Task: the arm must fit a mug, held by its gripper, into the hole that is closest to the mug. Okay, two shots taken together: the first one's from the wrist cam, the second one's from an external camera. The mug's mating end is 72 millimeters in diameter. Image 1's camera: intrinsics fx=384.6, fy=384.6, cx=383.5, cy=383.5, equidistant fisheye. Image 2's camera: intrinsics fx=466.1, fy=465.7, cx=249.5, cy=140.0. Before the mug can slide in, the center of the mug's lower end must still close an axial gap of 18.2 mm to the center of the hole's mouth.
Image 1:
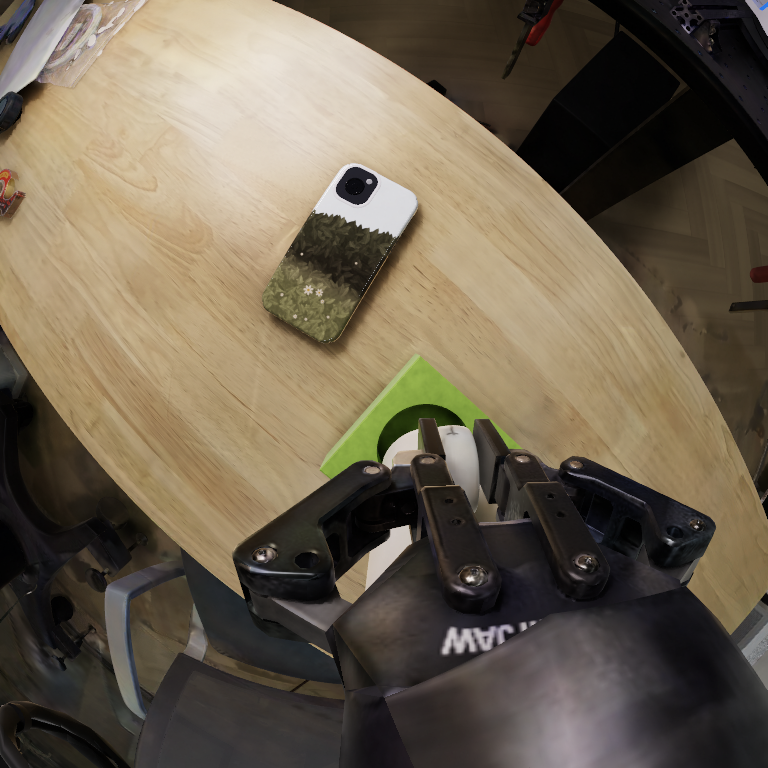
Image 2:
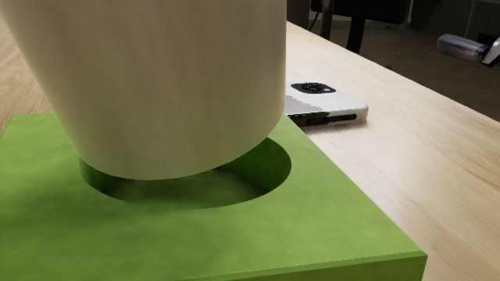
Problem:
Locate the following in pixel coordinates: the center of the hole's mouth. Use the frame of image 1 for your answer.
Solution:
(424, 451)
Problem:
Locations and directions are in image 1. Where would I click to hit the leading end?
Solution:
(429, 466)
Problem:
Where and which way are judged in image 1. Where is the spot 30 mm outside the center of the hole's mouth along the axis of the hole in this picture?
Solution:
(429, 464)
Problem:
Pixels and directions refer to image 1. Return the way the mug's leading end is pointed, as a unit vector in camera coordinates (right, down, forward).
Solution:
[0.01, -0.42, 0.91]
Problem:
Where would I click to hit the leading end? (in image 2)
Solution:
(180, 112)
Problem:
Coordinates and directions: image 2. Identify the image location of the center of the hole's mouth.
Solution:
(187, 155)
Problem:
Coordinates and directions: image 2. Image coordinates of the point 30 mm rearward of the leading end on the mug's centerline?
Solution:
(158, 25)
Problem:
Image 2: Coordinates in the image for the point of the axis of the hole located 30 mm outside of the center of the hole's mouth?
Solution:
(189, 72)
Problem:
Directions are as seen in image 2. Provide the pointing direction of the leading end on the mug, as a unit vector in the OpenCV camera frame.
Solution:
[0.12, 0.80, 0.59]
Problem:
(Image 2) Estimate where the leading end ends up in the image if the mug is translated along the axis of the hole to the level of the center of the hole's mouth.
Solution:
(179, 162)
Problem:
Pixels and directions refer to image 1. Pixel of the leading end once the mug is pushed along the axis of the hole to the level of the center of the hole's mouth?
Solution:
(426, 458)
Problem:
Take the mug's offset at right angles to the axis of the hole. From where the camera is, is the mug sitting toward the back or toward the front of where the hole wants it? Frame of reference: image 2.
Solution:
front
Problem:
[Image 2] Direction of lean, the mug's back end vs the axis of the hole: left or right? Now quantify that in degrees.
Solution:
Left, 12.1 degrees
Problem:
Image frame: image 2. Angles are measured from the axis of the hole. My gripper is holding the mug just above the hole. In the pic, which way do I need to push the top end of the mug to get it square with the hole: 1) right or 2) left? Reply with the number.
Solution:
1
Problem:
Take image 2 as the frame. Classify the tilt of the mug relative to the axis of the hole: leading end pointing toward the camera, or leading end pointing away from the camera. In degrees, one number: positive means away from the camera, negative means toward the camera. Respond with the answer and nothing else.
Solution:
13.3
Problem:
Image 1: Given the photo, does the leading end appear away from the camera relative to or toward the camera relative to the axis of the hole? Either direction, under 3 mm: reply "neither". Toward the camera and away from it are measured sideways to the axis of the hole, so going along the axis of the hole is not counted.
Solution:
Away
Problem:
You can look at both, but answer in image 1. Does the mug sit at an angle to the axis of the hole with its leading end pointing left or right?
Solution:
Right
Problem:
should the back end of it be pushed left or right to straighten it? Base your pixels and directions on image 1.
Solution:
right
